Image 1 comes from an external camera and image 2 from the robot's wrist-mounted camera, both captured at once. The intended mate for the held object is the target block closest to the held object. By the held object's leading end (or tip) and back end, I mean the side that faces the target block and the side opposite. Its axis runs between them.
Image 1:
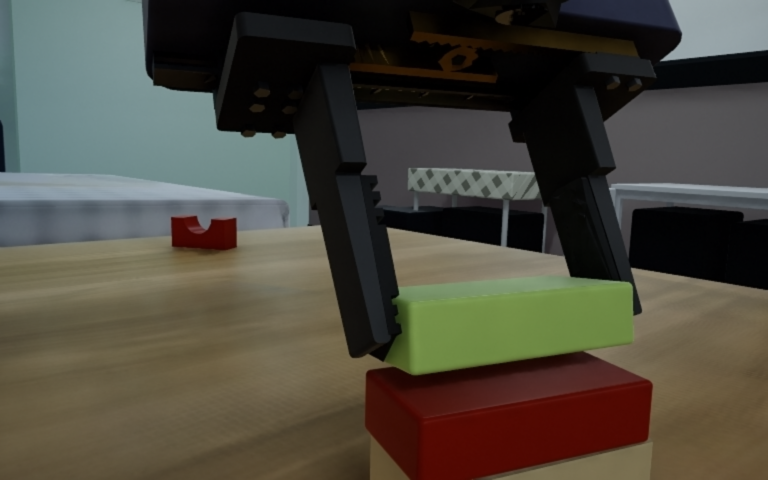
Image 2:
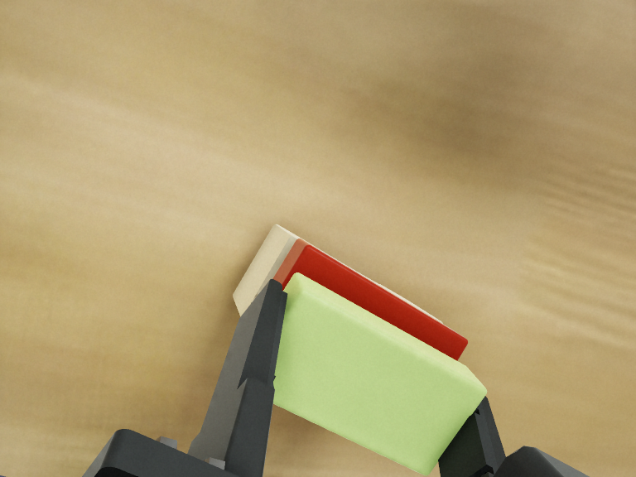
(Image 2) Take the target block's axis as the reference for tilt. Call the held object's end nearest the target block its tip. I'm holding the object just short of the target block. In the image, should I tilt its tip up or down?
Down
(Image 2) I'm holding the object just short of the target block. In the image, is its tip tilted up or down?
Up
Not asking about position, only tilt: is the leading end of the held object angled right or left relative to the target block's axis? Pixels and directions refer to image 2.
right
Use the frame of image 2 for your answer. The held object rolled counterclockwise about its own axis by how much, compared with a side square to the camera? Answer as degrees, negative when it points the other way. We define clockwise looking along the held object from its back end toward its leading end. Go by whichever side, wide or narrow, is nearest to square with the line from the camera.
+32.2
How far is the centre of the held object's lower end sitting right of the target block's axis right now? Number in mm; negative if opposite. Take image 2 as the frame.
-4
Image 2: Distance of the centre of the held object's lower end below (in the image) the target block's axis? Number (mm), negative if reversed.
+5
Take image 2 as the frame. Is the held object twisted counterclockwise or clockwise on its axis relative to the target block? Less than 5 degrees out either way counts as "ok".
ok
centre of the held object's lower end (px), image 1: [495, 347]
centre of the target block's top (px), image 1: [507, 374]
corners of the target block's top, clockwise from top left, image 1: [362, 368], [567, 342], [657, 380], [420, 421]
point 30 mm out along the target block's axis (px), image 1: [514, 246]
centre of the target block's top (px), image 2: [367, 339]
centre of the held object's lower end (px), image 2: [356, 363]
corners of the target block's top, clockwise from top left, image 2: [307, 242], [472, 341], [420, 427], [250, 337]
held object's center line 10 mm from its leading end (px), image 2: [365, 381]
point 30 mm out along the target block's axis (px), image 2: [406, 378]
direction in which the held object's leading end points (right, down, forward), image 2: [-0.17, -0.25, 0.95]
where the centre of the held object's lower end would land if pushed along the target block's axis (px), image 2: [352, 358]
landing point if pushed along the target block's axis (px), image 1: [494, 364]
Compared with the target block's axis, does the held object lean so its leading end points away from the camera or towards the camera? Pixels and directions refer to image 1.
towards
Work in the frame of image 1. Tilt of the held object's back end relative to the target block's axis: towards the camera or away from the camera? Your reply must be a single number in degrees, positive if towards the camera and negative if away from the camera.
-6.1
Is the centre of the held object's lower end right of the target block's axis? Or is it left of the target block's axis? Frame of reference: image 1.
left
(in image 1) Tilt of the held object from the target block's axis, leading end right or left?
right
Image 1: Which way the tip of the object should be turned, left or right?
It should be turned to the left.
